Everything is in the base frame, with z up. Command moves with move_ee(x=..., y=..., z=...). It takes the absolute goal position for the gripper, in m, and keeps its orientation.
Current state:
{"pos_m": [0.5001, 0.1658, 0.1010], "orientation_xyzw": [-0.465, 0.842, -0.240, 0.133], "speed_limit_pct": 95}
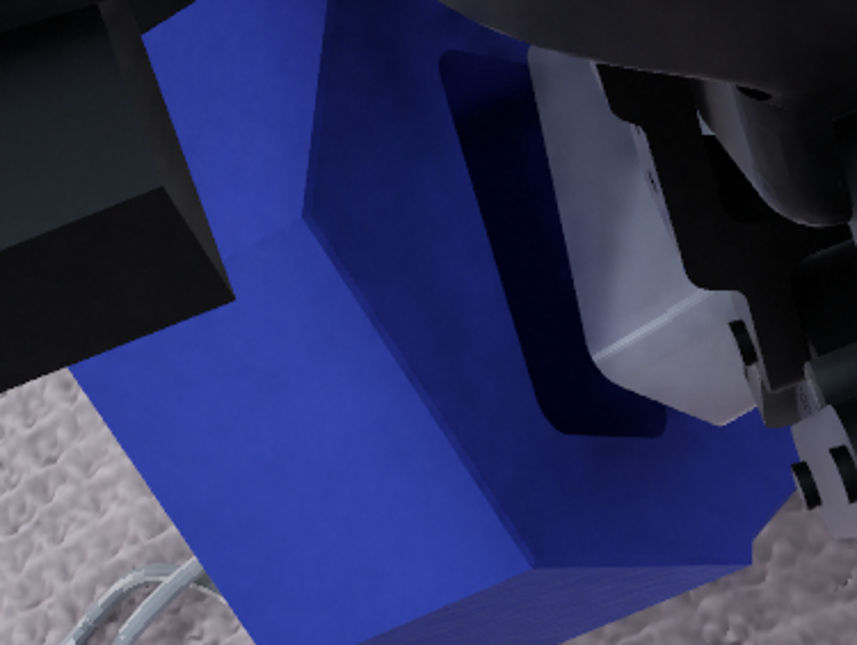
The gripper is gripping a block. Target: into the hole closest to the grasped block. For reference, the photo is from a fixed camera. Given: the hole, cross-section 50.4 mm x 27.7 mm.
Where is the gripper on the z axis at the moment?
0.1010 m

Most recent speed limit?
95%
